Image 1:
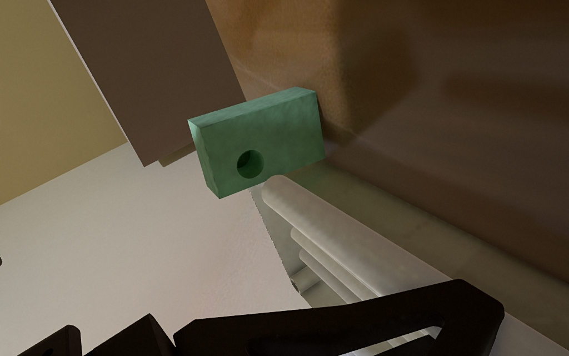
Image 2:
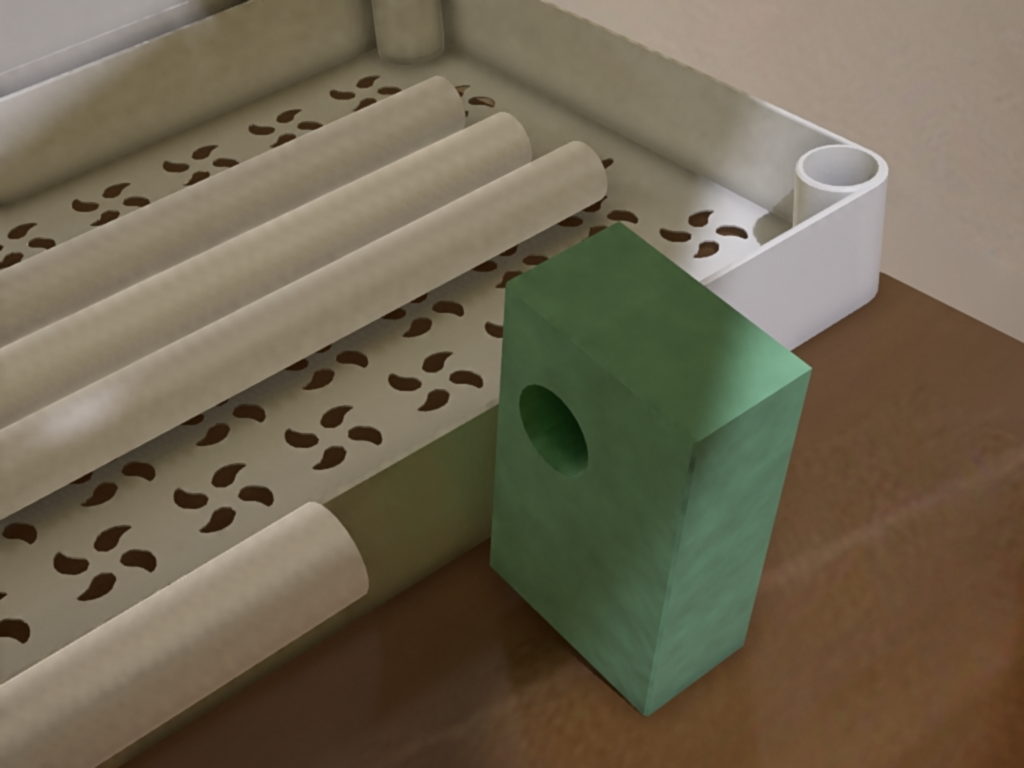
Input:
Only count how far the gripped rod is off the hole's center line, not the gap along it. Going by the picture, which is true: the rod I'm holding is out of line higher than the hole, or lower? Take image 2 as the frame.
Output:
higher

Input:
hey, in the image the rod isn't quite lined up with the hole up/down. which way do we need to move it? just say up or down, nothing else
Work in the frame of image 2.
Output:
down

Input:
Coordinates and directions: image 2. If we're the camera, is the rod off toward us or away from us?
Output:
toward us

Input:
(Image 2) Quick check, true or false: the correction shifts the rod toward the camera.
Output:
False
